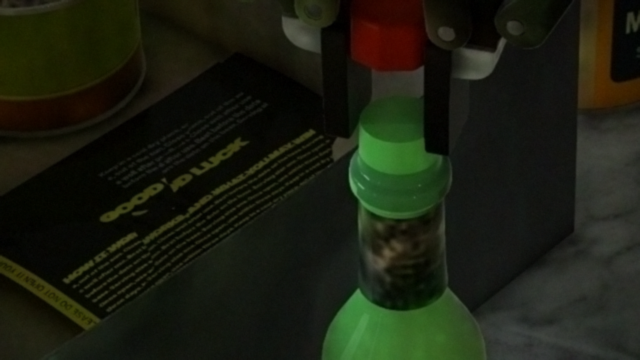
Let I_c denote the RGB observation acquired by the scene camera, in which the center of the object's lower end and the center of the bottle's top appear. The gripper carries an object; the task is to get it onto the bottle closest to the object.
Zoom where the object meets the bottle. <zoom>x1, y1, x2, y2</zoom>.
<zoom>300, 0, 510, 210</zoom>
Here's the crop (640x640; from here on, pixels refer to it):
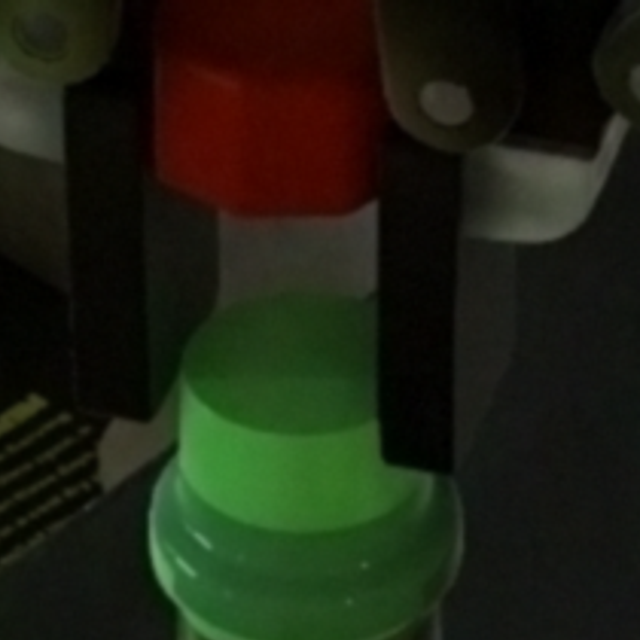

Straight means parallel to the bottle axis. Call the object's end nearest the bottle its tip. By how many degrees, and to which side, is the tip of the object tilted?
2° to the left

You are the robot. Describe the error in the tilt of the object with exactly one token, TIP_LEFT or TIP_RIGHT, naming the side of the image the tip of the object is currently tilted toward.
TIP_LEFT

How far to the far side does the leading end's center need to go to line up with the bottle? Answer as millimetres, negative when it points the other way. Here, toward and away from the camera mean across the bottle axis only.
-2.6

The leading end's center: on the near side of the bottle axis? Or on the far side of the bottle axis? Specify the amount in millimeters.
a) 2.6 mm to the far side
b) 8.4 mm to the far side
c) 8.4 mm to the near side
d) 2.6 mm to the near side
a

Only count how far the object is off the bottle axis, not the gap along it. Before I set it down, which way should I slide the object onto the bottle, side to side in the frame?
Right

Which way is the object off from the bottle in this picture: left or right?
left

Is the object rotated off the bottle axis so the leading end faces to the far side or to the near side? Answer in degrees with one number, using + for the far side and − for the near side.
-5

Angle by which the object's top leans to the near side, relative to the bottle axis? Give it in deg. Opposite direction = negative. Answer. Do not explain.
-5

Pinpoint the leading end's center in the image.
(283, 150)

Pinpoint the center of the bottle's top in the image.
(302, 361)

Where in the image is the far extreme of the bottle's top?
(300, 287)

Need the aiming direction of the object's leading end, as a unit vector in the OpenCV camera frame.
[0.00, 0.83, 0.55]

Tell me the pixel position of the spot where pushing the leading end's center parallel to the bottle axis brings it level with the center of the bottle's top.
(287, 344)
